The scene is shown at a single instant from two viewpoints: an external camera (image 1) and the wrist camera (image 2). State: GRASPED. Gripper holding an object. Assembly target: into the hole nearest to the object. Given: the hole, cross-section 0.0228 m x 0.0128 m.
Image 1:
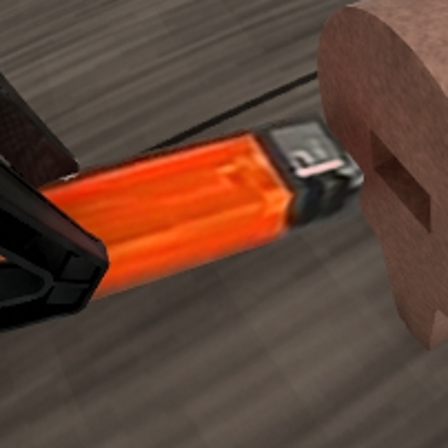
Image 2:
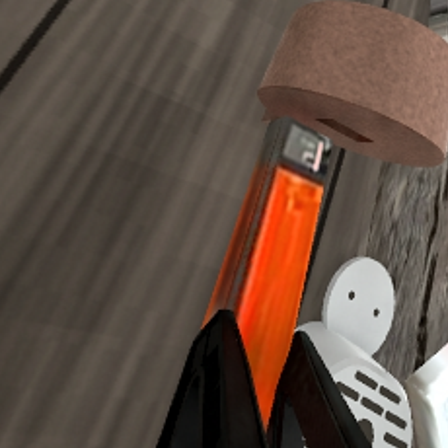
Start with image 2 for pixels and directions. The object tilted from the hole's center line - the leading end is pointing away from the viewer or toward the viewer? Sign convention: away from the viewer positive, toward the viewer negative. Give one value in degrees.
12

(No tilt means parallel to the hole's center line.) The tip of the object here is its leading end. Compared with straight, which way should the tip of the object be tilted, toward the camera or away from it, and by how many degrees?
Toward the camera, 12°

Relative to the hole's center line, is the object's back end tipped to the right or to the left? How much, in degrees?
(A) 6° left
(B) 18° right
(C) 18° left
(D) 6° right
D

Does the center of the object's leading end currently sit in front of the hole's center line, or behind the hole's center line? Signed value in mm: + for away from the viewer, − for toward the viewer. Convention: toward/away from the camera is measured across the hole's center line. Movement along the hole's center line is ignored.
-5
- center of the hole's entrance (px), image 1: (399, 181)
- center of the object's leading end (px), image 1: (336, 161)
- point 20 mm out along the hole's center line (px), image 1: (317, 224)
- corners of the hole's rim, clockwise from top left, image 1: (369, 127), (430, 196), (431, 235), (373, 168)
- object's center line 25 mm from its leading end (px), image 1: (234, 190)
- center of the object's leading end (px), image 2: (301, 131)
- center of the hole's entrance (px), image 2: (345, 130)
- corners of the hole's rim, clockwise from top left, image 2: (313, 118), (332, 118), (376, 143), (356, 141)
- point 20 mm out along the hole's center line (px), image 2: (328, 183)
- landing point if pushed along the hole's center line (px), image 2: (307, 113)
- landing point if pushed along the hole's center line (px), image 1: (362, 149)

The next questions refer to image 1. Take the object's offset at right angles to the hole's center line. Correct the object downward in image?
Yes
